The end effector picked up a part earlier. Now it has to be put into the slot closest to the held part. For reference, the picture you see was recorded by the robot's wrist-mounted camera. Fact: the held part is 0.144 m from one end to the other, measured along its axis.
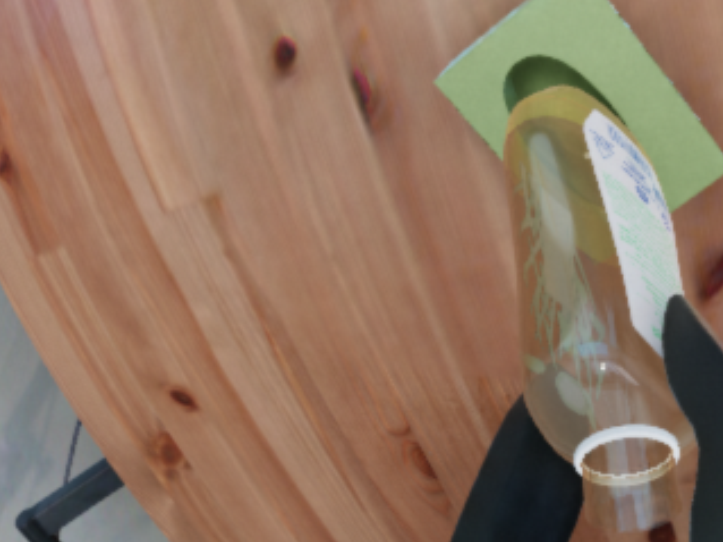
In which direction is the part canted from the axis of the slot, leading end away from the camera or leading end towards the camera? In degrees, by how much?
16° towards
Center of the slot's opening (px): (576, 134)
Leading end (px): (587, 152)
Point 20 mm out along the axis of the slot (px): (577, 148)
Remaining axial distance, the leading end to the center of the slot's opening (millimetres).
Can't tell exactly at this size: roughly 14 to 44 mm. A closer look would settle it.
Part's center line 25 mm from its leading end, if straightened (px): (589, 174)
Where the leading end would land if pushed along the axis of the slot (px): (585, 129)
